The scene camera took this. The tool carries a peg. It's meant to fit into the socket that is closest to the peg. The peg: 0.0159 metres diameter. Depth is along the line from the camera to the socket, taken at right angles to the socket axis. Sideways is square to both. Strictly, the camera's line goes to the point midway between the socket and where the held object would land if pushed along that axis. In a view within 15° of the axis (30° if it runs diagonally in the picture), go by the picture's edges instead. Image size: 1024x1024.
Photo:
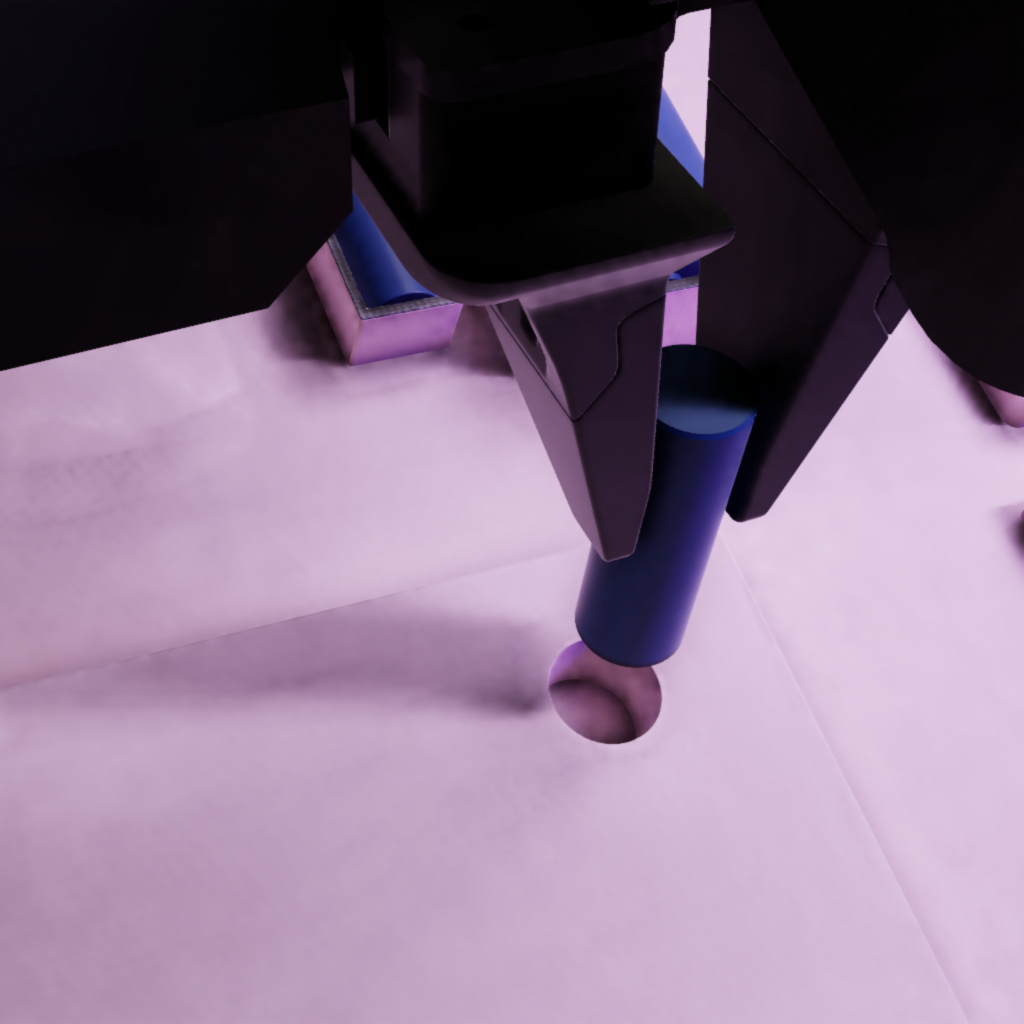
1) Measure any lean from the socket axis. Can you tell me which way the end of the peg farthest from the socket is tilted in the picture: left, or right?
Left
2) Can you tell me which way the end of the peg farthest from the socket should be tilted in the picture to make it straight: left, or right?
Right
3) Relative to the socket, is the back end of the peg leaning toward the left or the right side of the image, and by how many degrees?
Toward the left side, 8.6 degrees
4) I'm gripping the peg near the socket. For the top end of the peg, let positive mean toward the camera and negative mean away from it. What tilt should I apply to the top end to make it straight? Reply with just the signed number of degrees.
2.9
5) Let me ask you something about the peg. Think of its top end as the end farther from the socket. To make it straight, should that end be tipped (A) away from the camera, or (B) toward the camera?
B
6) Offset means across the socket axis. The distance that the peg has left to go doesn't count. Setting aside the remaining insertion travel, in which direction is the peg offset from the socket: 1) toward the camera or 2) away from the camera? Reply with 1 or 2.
2
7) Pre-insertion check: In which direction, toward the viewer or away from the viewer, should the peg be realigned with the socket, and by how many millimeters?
Toward the viewer, 3 mm
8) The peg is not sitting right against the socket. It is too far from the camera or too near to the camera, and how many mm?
Too far from the camera, by 3 mm.
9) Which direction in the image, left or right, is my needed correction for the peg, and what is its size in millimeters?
Right, 2 mm
